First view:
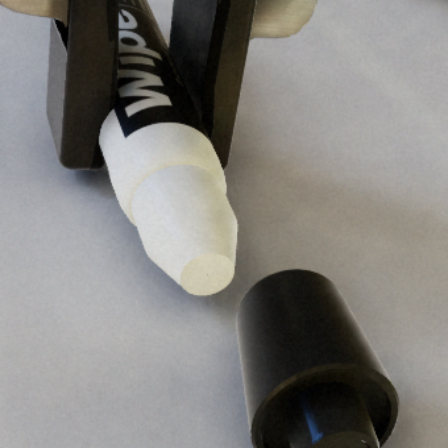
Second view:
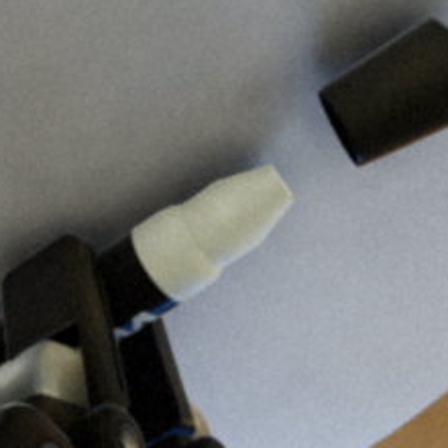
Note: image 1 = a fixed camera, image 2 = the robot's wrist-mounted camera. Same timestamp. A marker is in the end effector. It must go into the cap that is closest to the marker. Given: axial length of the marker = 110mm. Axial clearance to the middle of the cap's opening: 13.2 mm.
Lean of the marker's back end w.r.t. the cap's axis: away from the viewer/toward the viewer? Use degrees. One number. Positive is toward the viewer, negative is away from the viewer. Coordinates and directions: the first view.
6
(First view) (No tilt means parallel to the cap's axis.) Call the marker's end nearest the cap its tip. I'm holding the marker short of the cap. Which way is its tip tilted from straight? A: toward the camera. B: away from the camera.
B
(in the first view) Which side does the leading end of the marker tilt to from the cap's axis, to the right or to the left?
right
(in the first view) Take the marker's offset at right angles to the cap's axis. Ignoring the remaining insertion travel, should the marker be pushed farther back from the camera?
Yes.
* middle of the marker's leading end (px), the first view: (207, 274)
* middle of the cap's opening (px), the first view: (290, 313)
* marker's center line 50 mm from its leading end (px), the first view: (137, 100)
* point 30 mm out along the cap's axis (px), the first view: (253, 203)
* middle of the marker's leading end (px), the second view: (282, 182)
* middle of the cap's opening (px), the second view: (339, 127)
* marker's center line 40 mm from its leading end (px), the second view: (113, 293)
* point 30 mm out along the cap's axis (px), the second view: (185, 208)
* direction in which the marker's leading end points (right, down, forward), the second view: [0.81, -0.57, -0.13]
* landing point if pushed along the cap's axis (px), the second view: (344, 149)
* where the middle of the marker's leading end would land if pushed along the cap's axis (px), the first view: (221, 328)
